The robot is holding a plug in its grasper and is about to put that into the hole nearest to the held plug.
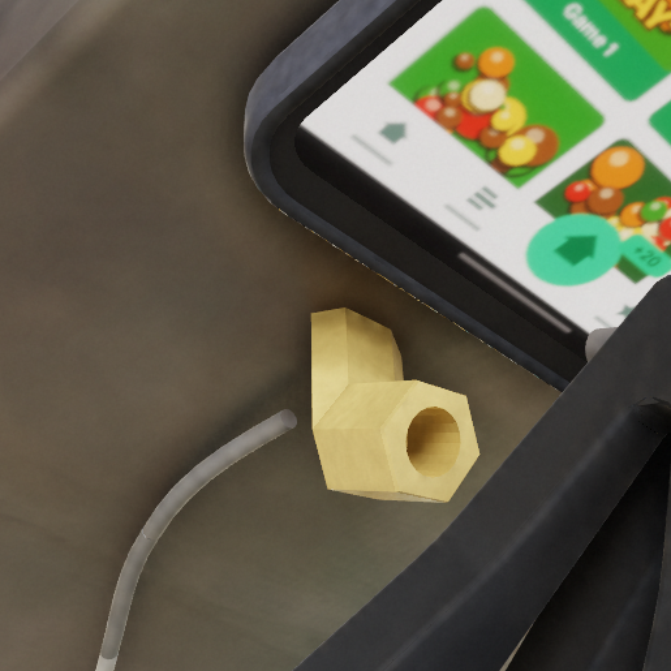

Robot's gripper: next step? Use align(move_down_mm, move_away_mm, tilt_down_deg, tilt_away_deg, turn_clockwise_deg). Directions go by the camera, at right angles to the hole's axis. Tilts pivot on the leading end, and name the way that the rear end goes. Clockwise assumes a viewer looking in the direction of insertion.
align(9.6, -1.4, 0, 0, 0)
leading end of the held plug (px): [600, 350]
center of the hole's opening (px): [433, 441]
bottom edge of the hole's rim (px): [434, 477]
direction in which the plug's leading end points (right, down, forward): [-0.77, 0.07, 0.63]
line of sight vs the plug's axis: 49°
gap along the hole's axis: 25.9 mm
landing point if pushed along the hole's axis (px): [440, 362]
